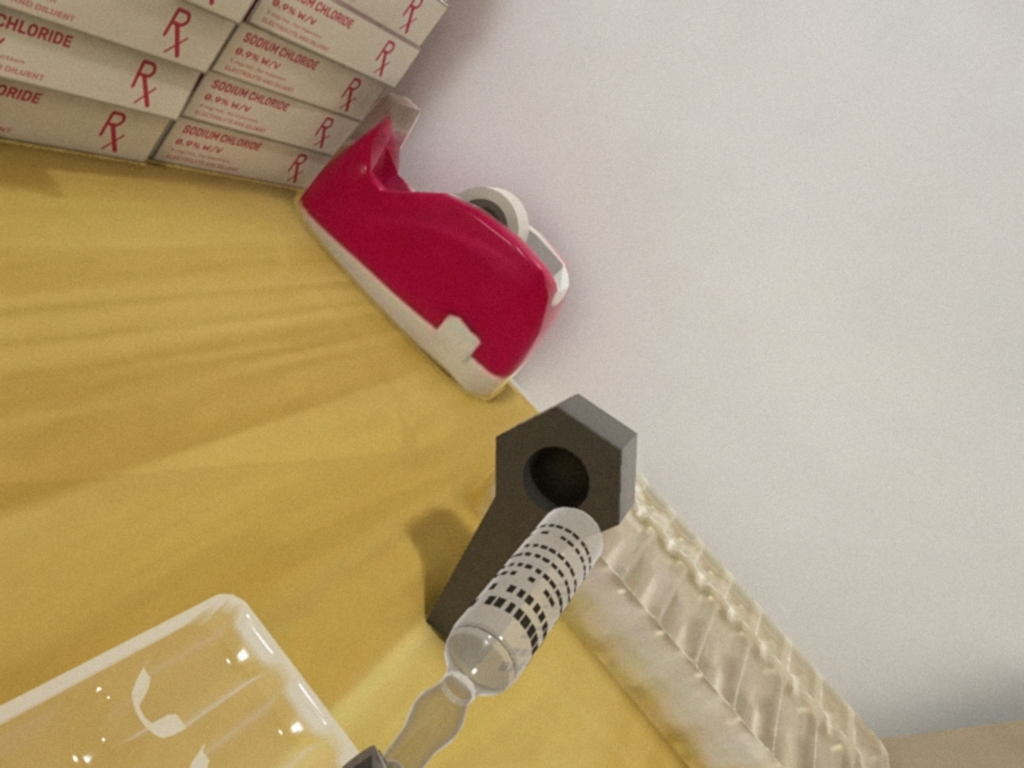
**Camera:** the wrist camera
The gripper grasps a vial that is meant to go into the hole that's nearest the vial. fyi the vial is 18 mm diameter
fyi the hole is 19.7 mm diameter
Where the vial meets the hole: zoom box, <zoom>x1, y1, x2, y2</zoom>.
<zoom>420, 380, 770, 730</zoom>
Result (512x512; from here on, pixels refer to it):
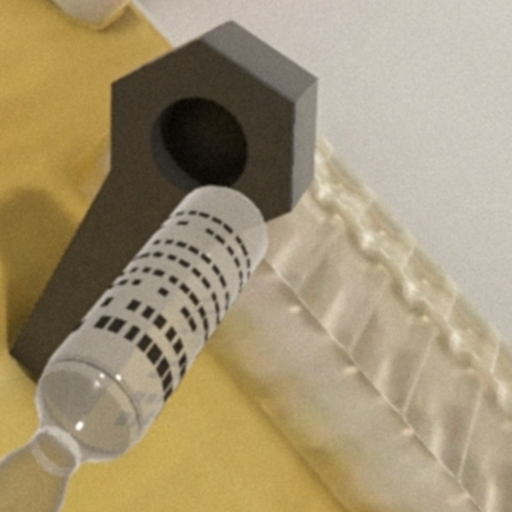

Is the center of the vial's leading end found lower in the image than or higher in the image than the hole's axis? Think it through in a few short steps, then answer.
Leading end at [226, 224], hole at [198, 146]
Gap along the axis ≈ 7.9 mm
Pushed straight in, it lands at [237, 210]
Its miss has a component of 59.0 px toward the bottom of the picture
Scale that way ≈ 5.0 px/mm
Offset = 59.0 / 5.0 = 11.8 mm
Final answer: lower

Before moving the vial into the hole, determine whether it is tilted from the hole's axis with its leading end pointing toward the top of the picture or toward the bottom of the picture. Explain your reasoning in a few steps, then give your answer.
Leading end at [226, 224]
50 mm back along its center line: [95, 398]
If it were straight, that would be at [128, 341]
The difference has a component of 69.4 px toward the bottom of the picture
At about 6.37 px/mm, that's 69.4 / 6.37 = 10.9 mm
Its back end leans asin(10.9 / 50) = 13° that way, so its leading end points toward the top of the picture
Final answer: up

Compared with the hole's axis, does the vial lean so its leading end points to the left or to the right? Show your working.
Leading end at [226, 224]
50 mm back along its center line: [95, 398]
If it were straight, that would be at [128, 341]
The difference has a component of 38.4 px to the left
At about 6.45 px/mm, that's 38.4 / 6.45 = 6.0 mm
Its back end leans asin(6.0 / 50) = 7° that way, so its leading end points to the right
Final answer: right

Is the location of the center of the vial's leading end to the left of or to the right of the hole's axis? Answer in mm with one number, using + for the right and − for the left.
8.1
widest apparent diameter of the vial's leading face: 98 px
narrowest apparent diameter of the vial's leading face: 73 px
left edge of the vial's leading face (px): [182, 215]
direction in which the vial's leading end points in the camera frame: [0.46, -0.36, 0.81]
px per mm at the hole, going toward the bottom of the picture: 5.0
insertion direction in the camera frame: [0.36, -0.15, 0.92]
